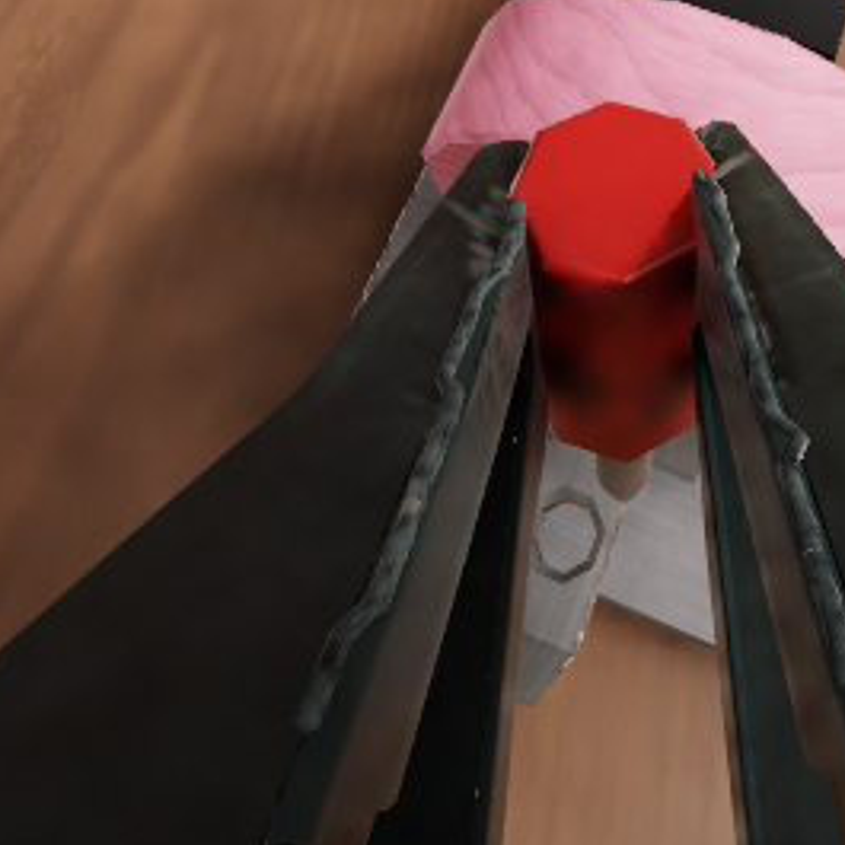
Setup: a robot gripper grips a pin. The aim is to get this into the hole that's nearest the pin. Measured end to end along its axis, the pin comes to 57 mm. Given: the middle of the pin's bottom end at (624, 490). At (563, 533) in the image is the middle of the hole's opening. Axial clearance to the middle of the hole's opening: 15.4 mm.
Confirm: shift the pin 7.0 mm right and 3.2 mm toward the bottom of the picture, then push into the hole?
No. That move goes the wrong way. Tilt the pin's rear end 16° toward the bottom of the picture, pivoting on its leading end. Shift the pin 7.0 mm left and 3.2 mm toward the bottom of the picture. Then slide it straight in.
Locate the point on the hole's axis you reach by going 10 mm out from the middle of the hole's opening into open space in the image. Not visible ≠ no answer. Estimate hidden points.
(558, 528)
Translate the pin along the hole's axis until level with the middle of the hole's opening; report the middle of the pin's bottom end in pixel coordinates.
(625, 501)
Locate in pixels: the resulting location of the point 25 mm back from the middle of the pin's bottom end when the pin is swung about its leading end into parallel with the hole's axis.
(621, 467)
